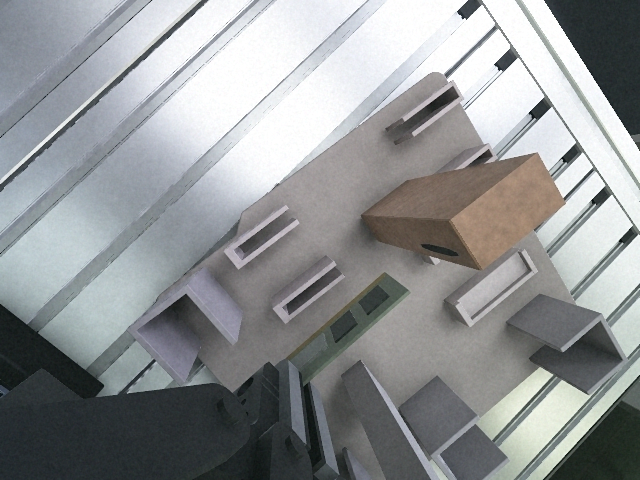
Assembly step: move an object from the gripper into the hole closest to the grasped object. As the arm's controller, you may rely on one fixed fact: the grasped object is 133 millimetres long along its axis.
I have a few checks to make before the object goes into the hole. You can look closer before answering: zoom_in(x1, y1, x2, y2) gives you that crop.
zoom_in(200, 130, 500, 430)
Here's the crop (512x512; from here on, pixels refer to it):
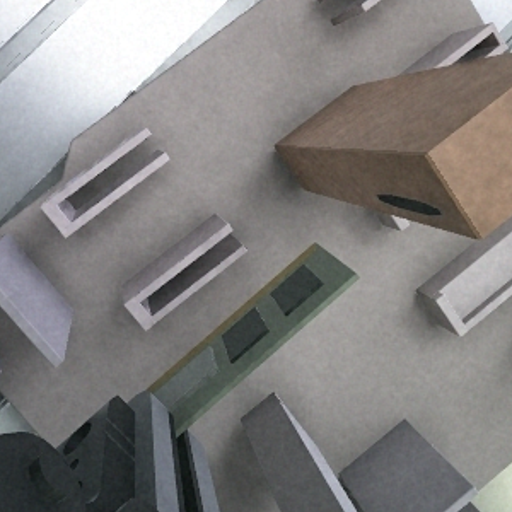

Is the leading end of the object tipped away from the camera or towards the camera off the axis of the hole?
towards

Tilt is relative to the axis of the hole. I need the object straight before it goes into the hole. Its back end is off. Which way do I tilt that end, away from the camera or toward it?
Toward the camera.

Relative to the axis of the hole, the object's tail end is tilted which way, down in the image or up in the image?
down

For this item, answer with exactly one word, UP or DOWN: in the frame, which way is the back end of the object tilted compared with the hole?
DOWN

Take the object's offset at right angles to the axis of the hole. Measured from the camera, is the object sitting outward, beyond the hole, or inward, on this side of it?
Inward

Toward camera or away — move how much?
3.8 mm away from the camera.

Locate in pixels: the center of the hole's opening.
(405,204)

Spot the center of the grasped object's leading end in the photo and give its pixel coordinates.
(335,257)

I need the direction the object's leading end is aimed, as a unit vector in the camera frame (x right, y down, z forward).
[0.75, -0.66, -0.01]

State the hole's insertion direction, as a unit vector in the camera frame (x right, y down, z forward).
[0.80, -0.60, 0.07]

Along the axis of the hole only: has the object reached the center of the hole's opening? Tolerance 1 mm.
no

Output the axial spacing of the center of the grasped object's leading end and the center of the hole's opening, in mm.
20.4

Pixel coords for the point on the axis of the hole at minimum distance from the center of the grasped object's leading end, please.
(333,260)

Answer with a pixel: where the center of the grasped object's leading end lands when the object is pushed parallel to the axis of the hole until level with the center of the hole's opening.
(410,199)

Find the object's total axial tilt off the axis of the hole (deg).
6
